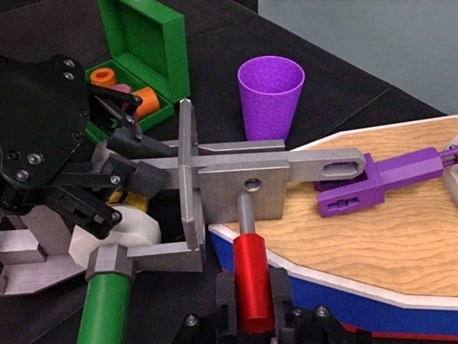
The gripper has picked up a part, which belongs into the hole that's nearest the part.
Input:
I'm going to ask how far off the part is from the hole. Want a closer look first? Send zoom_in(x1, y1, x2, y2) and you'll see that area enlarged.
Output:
zoom_in(200, 160, 300, 260)
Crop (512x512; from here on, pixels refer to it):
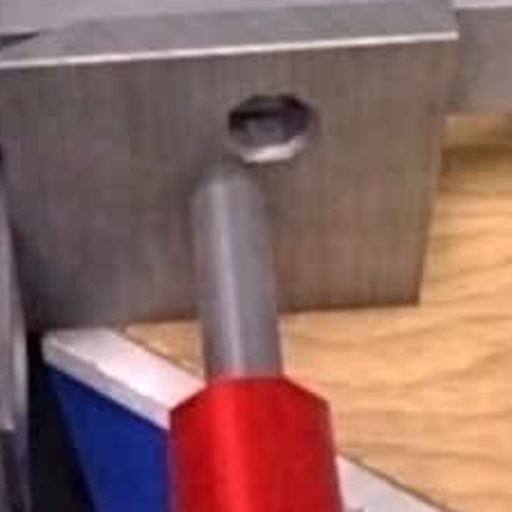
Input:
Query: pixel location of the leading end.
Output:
[224, 173]
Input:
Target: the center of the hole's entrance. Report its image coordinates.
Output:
[270, 127]
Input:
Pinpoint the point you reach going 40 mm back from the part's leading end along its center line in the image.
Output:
[253, 480]
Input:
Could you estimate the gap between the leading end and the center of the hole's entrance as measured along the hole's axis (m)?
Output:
0.0023 m
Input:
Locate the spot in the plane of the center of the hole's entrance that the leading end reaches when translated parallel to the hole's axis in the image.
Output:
[223, 157]
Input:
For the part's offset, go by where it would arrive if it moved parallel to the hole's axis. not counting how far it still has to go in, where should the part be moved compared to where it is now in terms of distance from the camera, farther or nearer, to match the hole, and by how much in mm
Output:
nearer, 4.4 mm
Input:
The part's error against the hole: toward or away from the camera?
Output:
Away
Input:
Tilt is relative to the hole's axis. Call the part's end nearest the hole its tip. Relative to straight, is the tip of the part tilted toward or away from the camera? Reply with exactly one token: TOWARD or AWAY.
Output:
AWAY
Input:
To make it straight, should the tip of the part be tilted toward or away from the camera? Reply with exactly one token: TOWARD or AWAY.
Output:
TOWARD
